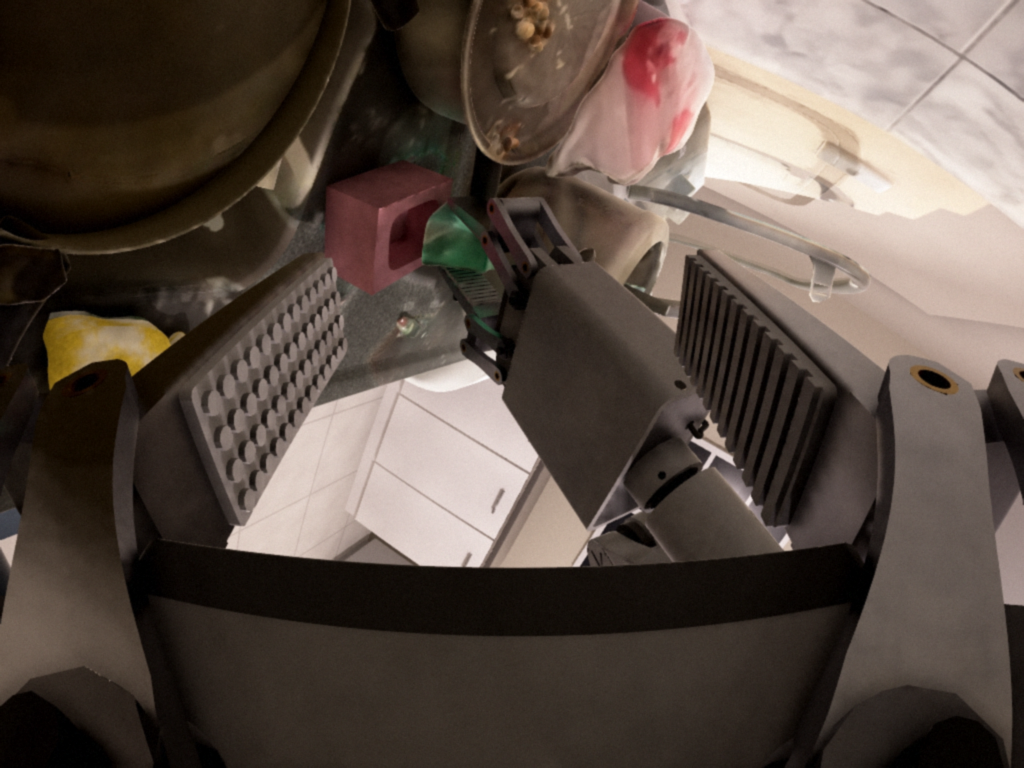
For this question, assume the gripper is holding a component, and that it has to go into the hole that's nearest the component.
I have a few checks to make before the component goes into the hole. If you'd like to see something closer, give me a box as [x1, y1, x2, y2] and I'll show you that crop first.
[350, 140, 510, 300]
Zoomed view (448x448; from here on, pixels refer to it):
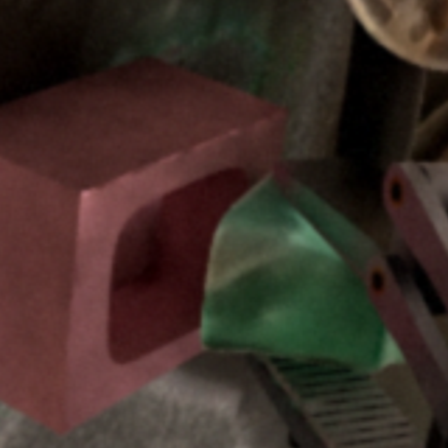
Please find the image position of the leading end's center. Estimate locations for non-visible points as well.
[244, 257]
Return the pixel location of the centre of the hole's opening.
[178, 266]
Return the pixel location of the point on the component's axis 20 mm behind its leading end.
[319, 281]
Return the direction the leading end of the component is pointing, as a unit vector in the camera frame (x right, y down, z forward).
[-0.93, -0.35, 0.08]
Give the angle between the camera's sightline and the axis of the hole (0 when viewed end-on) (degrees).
59
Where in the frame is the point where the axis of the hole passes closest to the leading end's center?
[199, 276]
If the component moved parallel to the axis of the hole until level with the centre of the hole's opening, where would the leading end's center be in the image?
[224, 248]
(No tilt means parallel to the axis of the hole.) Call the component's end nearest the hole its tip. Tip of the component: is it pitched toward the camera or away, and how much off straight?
Toward, 11°
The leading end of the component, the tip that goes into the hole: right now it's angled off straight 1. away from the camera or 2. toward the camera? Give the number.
2
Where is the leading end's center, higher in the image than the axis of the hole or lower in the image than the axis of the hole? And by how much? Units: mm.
9 mm higher
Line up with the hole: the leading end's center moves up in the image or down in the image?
Down
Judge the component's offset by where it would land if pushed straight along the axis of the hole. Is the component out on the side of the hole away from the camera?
Yes
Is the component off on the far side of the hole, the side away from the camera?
Yes
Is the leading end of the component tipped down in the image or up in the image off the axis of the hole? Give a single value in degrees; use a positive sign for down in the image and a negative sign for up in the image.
+7
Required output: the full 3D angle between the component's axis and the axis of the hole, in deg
13
